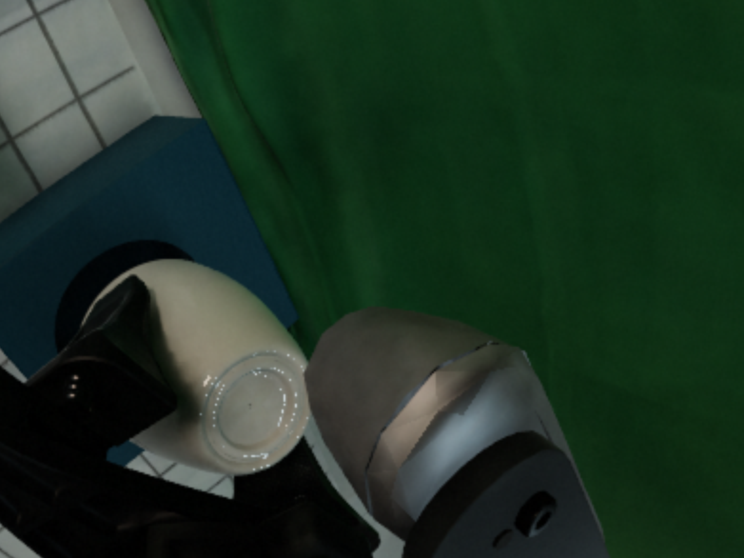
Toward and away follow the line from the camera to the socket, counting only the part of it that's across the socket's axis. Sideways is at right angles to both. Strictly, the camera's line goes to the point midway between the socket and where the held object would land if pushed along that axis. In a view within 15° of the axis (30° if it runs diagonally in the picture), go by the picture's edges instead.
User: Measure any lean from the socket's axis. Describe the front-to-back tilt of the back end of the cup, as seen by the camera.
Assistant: Leaning toward the camera
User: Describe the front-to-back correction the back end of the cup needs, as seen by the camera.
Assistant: Leaning away from the camera
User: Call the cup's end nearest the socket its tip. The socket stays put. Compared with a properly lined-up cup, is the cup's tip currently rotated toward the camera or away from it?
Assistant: The tip is rotated 11° away from the camera.
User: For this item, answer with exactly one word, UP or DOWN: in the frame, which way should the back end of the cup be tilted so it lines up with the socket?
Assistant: DOWN
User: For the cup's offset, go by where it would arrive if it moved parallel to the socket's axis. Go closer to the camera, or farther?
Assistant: Closer.
